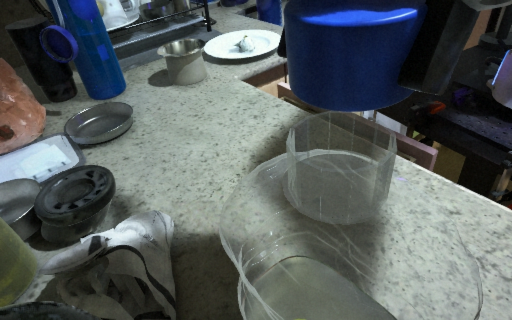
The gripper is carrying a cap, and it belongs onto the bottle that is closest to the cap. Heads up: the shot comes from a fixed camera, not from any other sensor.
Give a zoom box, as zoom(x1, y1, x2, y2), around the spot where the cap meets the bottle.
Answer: zoom(242, 0, 512, 270)
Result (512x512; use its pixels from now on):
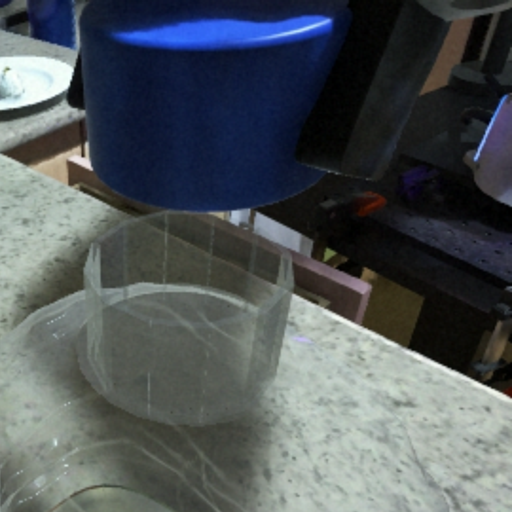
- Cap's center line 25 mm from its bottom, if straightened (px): (219, 2)
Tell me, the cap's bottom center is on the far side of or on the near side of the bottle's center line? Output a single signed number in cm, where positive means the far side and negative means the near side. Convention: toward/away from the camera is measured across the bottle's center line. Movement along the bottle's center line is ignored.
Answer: 1.35
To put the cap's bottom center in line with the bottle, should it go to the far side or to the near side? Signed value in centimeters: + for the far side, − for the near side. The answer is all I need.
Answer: -1.35
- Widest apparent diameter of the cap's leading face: 246 px
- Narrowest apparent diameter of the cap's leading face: 113 px
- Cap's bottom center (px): (206, 152)
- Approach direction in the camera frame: [0.10, 0.78, 0.62]
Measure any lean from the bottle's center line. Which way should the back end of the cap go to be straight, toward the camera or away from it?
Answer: Away from the camera, by 2°.
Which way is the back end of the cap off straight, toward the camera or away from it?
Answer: Toward the camera, by 2°.
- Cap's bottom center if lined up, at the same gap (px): (190, 188)
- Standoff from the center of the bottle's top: 1.46 cm
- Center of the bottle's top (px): (186, 261)
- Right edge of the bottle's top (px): (295, 267)
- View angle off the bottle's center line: 55 deg
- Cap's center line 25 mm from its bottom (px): (213, 4)
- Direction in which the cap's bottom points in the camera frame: [0.14, 0.76, 0.64]
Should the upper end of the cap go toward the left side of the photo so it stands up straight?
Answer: No
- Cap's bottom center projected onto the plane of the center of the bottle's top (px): (201, 222)
